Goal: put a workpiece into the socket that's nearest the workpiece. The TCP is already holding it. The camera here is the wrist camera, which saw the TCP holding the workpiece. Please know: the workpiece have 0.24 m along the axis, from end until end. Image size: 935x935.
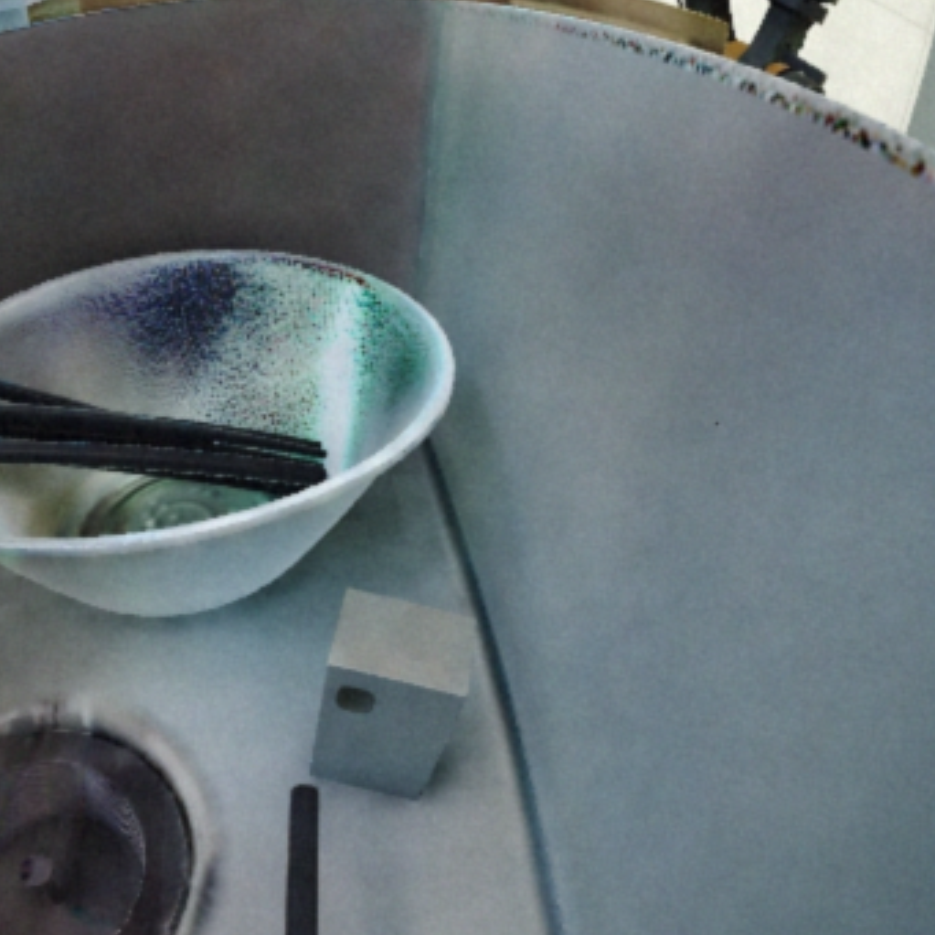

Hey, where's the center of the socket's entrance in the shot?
(355, 700)
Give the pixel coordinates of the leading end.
(304, 791)
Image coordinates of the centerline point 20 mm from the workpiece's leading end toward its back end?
(303, 861)
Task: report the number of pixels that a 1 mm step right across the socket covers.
3.8
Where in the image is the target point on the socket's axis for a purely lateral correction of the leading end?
(334, 790)
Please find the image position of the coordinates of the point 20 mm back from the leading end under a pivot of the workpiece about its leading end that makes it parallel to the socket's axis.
(285, 864)
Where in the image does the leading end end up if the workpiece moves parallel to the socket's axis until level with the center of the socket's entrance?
(326, 703)
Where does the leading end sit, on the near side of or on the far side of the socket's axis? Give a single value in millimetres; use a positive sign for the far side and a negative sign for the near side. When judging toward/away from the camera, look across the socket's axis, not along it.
4.8
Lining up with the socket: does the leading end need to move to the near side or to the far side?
near side
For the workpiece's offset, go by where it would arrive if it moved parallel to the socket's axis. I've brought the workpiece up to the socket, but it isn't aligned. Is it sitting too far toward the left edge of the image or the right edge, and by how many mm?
The left edge, 7.2 mm
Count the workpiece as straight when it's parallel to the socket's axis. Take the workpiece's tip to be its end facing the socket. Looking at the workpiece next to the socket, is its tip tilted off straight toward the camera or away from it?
Its tip is tilted off away from the camera.
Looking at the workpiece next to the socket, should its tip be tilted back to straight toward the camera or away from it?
Its tip should be tilted back toward the camera.
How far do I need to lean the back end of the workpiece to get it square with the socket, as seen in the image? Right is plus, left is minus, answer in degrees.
-11°
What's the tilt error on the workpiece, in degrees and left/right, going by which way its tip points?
11° left
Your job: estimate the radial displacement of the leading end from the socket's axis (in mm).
8.6 mm
